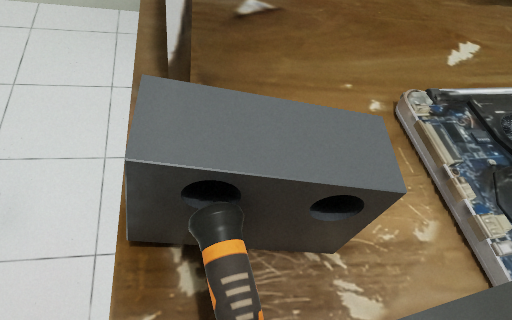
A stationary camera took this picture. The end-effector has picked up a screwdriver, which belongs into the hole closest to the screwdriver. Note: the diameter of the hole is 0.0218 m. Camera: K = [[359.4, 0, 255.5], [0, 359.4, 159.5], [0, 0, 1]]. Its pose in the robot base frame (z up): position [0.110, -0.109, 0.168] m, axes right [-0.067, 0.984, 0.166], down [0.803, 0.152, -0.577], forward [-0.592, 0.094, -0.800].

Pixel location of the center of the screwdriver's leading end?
[212, 205]
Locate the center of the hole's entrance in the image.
[211, 196]
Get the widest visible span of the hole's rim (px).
61
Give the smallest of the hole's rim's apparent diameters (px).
30
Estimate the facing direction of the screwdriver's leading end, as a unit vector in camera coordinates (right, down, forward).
[-0.28, -0.84, 0.46]
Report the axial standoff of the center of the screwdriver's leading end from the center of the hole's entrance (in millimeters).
1
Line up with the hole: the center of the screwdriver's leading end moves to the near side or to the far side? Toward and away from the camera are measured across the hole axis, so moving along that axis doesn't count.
near side
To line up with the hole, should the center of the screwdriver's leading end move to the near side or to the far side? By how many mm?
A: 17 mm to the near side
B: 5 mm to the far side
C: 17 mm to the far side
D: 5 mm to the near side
D
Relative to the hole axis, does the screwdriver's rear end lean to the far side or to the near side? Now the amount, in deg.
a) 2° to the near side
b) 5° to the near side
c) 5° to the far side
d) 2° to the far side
c
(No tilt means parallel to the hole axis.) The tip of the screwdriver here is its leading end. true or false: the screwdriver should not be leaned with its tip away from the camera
false
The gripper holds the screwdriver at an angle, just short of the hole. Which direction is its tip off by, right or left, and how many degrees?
Left, 14 degrees
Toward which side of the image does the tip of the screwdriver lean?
Left
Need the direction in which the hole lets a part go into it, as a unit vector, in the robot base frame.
[-0.99, -0.11, 0.00]
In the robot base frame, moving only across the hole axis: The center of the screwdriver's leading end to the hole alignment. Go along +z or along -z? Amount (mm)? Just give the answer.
5 mm +z
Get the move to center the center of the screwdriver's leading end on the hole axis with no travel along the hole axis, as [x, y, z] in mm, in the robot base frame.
[0.1, -0.9, 5.0]
